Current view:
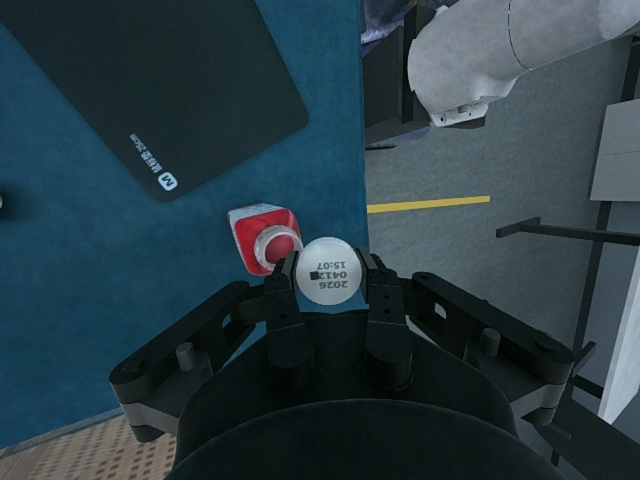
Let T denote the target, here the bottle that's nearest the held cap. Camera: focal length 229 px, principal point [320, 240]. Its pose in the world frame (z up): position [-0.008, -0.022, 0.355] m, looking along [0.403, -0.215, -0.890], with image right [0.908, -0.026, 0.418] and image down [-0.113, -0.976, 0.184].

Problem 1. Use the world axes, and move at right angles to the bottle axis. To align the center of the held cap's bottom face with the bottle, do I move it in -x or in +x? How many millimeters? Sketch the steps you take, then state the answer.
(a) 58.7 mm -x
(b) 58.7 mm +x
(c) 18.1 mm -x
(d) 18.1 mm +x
Move right ≈ -18.1 mm, along [1.00, -0.03, 0.00]
Move down in the image ≈ -1.4 mm, along [-0.03, -1.00, 0.00]
x: -18.1 × 1.0 + -1.4 × -0.03 = -18.1 mm
Answer: c

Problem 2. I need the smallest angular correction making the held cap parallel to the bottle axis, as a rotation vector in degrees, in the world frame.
[3, 25, 0]

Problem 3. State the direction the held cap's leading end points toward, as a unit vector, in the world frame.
[0.42, -0.05, -0.91]

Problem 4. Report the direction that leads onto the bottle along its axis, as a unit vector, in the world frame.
[0.00, 0.00, -1.00]

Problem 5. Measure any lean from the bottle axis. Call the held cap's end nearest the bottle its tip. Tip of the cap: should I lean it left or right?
Left.

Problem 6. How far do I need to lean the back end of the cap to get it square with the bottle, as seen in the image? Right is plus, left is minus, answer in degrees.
25°

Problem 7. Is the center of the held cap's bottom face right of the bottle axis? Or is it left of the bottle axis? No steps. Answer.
Right

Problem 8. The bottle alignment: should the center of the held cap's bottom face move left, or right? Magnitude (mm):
Left, 18.1 mm
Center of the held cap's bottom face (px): [327, 266]
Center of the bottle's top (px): [283, 252]
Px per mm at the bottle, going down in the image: 1.2
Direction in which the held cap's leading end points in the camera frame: [0.00, -0.17, 0.99]
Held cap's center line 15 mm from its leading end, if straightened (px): [339, 273]
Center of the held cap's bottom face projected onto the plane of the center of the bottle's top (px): [305, 252]
